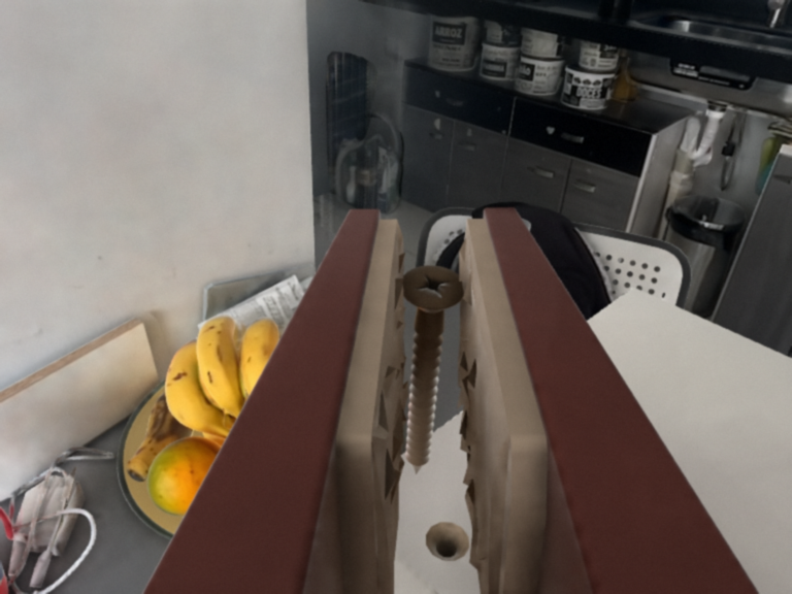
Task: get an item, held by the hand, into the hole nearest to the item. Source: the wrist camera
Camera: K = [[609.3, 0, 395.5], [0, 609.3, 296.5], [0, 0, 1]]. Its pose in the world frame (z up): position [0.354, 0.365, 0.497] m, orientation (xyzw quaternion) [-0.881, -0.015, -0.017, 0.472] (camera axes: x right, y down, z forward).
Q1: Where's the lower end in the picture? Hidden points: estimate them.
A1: (416, 474)

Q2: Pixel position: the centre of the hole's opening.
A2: (447, 540)

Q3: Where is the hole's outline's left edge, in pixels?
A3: (428, 537)

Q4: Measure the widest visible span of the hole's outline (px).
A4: 38 px

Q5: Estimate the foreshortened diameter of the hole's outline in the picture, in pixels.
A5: 32 px

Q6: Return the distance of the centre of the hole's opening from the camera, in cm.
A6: 11.5 cm

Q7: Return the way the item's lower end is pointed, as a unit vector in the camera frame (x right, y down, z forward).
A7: [-0.03, 0.76, 0.65]

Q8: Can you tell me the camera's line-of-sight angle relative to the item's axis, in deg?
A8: 34°

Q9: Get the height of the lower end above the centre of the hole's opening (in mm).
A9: 21.6 mm

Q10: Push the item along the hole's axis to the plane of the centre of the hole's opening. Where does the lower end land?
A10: (408, 560)

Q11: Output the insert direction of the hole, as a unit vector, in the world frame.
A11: [0.00, 0.00, -1.00]

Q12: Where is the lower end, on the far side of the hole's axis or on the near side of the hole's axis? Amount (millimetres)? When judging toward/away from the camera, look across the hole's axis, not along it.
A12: near side, 4.9 mm

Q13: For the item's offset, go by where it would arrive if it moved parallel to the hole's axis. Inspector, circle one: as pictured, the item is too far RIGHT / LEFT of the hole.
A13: Left

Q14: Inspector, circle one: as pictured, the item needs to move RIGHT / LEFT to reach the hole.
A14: Right

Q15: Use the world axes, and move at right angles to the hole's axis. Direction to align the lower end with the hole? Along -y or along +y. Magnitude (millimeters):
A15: +y, 4.0 mm

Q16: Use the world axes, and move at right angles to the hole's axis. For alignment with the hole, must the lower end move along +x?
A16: yes

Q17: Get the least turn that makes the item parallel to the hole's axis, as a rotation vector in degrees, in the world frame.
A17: [-7, 1, 0]

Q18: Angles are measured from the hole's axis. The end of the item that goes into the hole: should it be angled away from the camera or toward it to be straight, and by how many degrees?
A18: Toward the camera, 7°

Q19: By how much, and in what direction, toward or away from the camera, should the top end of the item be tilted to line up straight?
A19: 7° away from the camera

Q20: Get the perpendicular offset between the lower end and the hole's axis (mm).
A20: 8.0 mm
